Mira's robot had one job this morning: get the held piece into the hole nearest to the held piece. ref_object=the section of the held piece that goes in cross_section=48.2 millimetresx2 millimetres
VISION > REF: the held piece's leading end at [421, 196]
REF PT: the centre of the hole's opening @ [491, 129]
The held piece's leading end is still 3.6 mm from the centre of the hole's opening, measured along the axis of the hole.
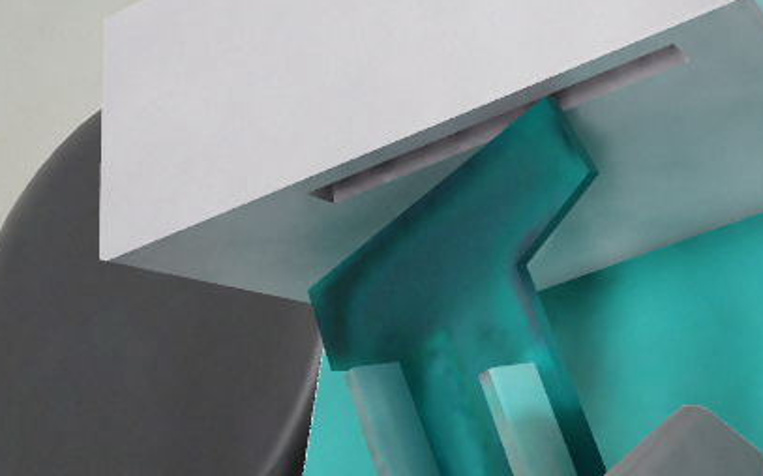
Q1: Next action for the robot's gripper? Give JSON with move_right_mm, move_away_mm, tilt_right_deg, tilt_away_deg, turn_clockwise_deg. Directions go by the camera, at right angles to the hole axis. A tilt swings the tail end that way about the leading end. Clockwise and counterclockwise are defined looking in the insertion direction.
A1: {"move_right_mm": 9.8, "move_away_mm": -8.8, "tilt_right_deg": -12, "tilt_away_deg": 3, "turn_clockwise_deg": 15}
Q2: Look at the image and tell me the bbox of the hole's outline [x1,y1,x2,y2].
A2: [305, 43, 690, 203]
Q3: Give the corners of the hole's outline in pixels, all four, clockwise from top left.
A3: [305, 193], [673, 43], [690, 60], [334, 203]
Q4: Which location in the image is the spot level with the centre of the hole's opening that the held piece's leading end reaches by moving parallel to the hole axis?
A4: [418, 170]
